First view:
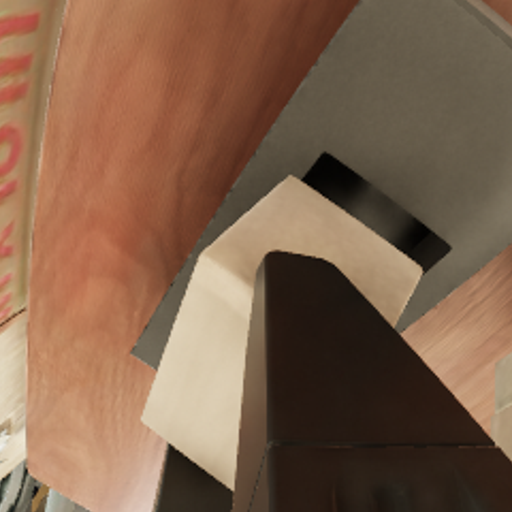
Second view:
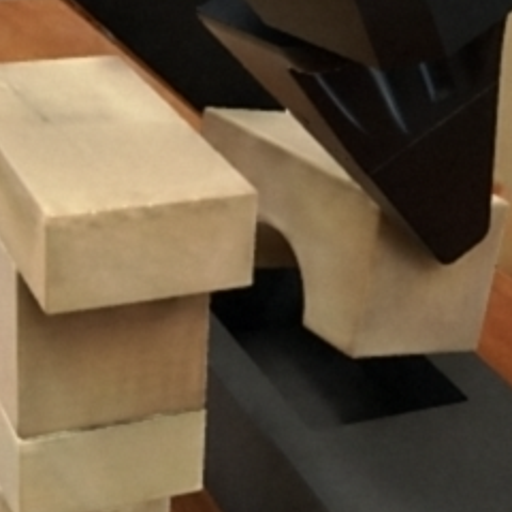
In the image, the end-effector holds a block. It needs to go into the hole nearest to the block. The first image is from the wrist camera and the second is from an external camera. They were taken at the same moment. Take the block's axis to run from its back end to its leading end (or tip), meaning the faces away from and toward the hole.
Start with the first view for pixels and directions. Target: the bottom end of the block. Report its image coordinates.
(294, 314)

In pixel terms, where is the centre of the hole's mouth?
(305, 290)

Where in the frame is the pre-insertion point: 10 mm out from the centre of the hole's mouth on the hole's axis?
(293, 319)

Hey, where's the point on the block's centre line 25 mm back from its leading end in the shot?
(233, 392)

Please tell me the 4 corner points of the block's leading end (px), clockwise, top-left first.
(291, 171), (425, 268), (295, 411), (206, 345)

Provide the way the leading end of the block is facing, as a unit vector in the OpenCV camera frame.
[0.50, -0.59, 0.63]

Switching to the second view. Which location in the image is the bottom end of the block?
(320, 294)

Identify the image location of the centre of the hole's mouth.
(316, 333)

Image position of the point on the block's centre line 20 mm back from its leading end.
(340, 196)

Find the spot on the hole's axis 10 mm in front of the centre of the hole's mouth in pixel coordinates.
(319, 287)

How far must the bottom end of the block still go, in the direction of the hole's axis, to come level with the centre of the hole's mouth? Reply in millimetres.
8 mm

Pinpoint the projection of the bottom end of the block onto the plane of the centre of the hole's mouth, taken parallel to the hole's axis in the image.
(317, 333)

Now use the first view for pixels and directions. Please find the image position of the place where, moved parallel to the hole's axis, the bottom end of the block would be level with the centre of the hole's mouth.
(304, 290)

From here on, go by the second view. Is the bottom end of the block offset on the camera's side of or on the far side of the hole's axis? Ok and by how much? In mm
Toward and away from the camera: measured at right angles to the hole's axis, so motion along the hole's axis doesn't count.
0 mm

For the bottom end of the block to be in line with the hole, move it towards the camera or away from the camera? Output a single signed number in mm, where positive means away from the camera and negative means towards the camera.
0

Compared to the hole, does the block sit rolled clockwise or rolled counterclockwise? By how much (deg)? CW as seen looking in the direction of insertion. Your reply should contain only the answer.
counterclockwise, 8°

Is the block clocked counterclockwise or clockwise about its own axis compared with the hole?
counterclockwise

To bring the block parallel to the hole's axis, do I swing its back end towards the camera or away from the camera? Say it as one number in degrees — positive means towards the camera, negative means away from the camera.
+9

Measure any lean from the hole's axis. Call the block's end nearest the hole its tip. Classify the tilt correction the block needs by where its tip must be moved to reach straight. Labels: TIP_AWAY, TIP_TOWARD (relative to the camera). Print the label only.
TIP_AWAY

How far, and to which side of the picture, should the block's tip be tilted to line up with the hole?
7° to the right

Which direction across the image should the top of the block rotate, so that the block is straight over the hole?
Left

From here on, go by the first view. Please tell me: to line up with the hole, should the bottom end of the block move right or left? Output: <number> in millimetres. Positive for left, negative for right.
0

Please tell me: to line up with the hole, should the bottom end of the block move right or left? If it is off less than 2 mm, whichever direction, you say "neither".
neither
